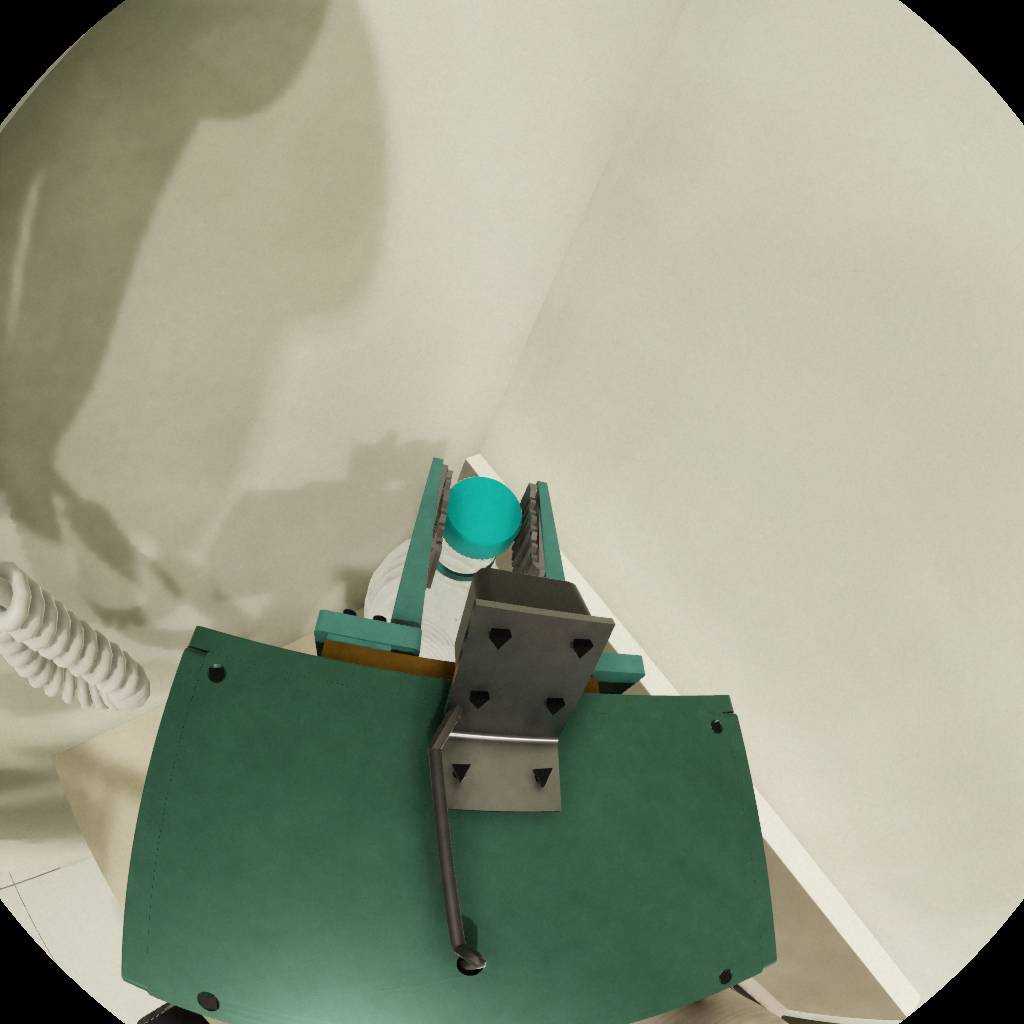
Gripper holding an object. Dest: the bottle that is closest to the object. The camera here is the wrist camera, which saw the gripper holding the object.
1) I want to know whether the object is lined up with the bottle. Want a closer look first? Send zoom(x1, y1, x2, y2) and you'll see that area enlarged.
zoom(410, 460, 530, 580)
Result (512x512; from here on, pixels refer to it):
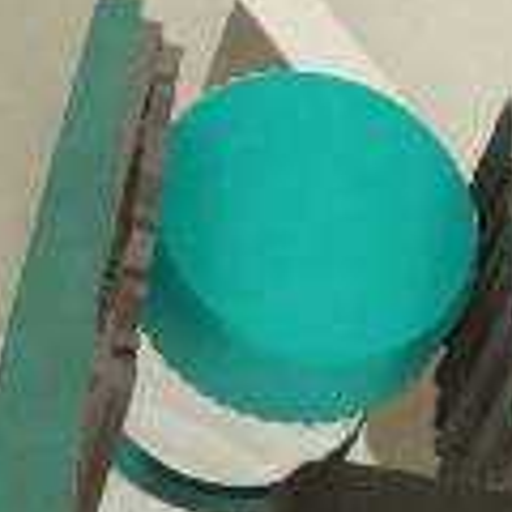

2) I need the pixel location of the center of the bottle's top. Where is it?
(254,302)

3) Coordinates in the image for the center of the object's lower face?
(288,270)

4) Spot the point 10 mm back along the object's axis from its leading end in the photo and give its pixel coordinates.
(313,219)

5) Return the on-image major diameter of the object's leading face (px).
338 px

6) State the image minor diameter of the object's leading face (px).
290 px

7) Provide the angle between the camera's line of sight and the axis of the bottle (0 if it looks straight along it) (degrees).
37°

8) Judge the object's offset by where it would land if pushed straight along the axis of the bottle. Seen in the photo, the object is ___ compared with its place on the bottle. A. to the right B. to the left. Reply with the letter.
A

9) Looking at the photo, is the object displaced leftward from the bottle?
No

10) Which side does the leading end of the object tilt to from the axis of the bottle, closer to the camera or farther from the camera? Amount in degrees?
farther, 8°

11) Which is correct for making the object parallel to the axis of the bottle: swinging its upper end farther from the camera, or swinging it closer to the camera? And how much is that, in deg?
farther, 8°

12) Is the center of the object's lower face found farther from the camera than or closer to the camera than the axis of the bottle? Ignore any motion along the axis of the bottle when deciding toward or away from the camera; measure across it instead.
farther

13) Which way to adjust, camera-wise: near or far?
Near.
